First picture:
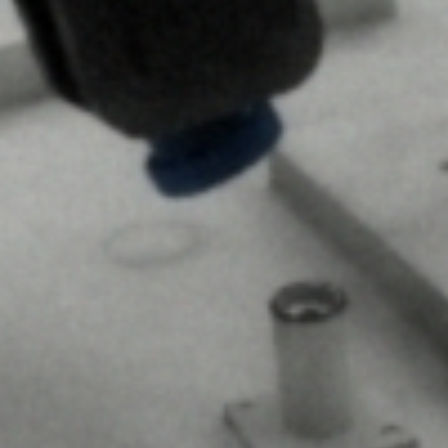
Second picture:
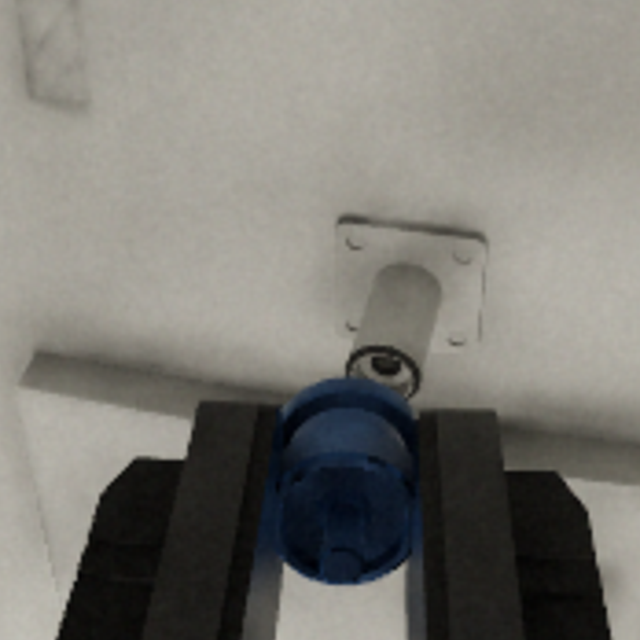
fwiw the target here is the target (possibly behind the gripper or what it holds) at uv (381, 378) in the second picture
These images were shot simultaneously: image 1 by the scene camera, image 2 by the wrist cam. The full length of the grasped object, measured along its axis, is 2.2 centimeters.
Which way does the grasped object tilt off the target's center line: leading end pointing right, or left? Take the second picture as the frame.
left

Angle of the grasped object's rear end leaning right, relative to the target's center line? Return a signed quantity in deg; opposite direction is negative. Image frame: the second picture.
+6

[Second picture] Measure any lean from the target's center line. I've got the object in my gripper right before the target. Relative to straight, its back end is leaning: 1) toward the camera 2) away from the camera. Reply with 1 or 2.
1

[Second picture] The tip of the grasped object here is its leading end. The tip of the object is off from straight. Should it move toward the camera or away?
toward

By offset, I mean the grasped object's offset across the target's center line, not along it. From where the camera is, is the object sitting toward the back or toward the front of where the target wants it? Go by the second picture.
front
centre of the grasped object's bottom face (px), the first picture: (222, 160)
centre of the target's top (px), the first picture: (308, 298)
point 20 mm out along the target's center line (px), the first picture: (289, 123)
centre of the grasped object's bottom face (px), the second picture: (348, 443)
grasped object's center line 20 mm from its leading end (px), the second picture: (340, 552)
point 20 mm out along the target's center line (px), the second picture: (341, 512)
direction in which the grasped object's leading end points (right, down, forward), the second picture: [0.06, -0.22, 0.97]
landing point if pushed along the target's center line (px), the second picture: (384, 325)
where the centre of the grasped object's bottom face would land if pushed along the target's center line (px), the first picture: (242, 316)
